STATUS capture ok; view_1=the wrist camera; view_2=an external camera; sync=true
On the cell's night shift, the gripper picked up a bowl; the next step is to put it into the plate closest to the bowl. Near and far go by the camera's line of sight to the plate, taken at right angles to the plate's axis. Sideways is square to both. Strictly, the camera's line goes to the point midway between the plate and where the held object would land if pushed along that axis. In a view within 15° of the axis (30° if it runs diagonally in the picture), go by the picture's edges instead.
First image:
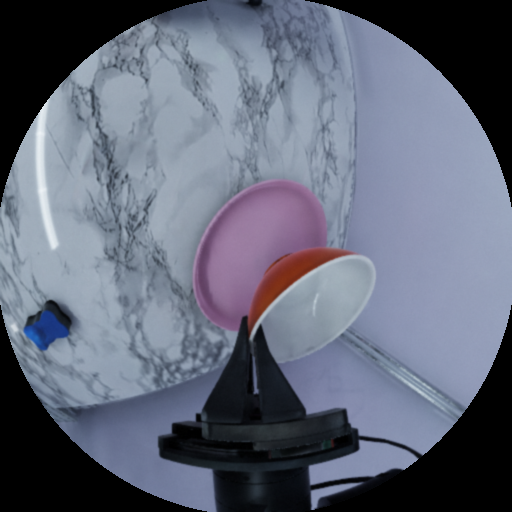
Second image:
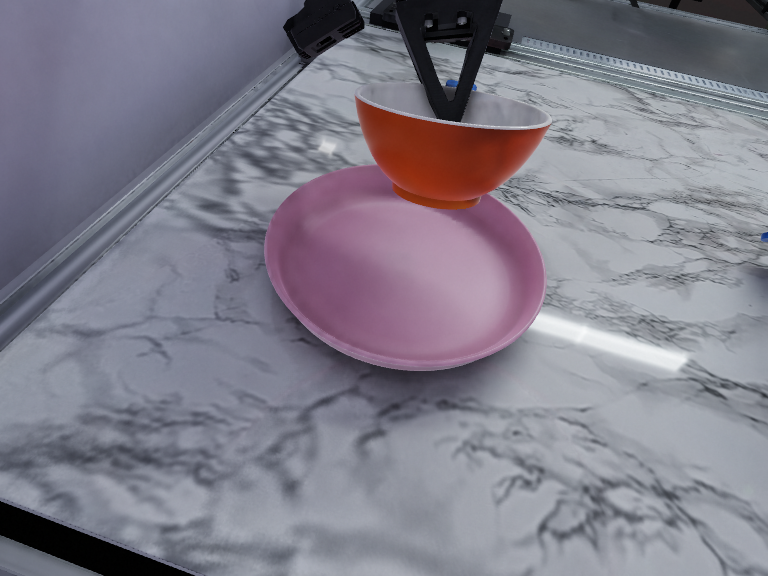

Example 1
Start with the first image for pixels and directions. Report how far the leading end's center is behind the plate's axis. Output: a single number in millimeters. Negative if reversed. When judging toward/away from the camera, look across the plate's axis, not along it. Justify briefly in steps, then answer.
The first image: leading end at (289, 279), plate at (276, 266)
The second image: leading end at (436, 191), plate at (408, 243)
Let g be the gap along the axis, d the offset away from the first image's camera, and s the offset downward in the first image
s ≈ 3.7 mm
In the first image it looks 17.1 mm out along the axis: 0.76 g + 0.65 d - 0.01 s = 17.1
In the second image it looks 37.8 mm out along the axis: 0.75 g - 0.46 d + 0.48 s = 37.8
Solving: g = 37.4 mm, d = -17.4 mm
=> -17.4

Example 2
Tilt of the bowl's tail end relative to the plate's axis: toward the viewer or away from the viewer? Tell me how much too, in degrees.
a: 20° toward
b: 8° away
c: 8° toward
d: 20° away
c

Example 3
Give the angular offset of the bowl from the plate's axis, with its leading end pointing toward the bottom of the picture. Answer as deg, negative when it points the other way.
-13

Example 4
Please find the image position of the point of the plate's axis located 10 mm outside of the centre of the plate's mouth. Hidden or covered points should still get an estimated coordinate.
(282, 270)

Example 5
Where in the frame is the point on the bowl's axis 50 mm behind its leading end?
(317, 315)

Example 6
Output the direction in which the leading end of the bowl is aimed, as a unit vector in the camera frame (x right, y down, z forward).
[-0.33, -0.50, 0.80]

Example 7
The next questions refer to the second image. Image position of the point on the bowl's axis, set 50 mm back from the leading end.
(450, 113)

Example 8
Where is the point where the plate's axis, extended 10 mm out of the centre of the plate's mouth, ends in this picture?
(411, 232)

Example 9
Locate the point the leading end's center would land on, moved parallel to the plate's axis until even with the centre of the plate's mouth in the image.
(425, 233)

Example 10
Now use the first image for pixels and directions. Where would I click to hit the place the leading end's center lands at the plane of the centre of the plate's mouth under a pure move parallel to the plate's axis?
(266, 263)

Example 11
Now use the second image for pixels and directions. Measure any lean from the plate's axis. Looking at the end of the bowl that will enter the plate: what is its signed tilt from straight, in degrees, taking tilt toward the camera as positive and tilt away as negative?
15°

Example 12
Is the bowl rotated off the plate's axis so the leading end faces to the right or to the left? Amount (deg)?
right, 3°
